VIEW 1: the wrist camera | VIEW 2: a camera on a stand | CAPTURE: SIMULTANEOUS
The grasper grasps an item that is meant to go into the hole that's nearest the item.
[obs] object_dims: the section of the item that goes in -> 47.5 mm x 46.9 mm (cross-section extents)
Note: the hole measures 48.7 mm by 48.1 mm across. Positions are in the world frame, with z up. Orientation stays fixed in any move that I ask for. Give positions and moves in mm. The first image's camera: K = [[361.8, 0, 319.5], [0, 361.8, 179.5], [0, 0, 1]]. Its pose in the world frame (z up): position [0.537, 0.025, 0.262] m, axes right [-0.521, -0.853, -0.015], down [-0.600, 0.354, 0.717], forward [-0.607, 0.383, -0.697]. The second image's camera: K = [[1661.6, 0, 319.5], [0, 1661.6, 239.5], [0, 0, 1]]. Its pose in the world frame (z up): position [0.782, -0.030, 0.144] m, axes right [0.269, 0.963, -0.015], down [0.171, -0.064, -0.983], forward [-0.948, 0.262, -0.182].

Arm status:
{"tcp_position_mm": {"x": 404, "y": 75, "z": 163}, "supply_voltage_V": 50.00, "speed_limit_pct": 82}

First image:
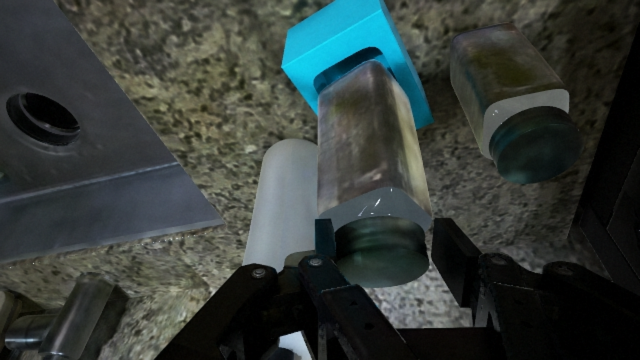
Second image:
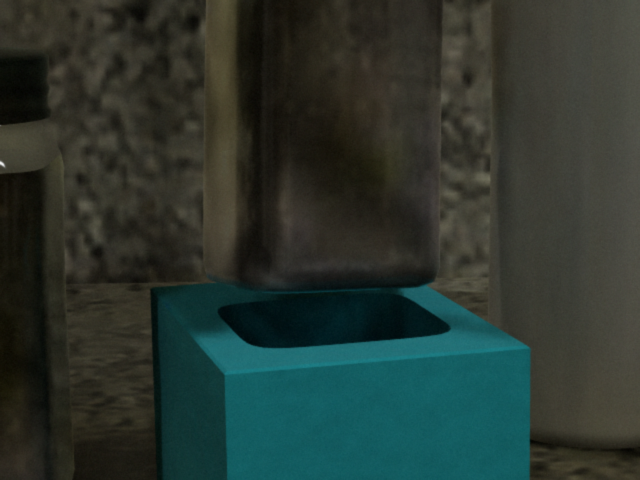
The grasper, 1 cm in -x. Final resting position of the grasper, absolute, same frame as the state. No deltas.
{"x": 394, "y": 75, "z": 163}
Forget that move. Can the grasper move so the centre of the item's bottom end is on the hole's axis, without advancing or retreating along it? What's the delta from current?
{"x": 1, "y": 2, "z": 0}
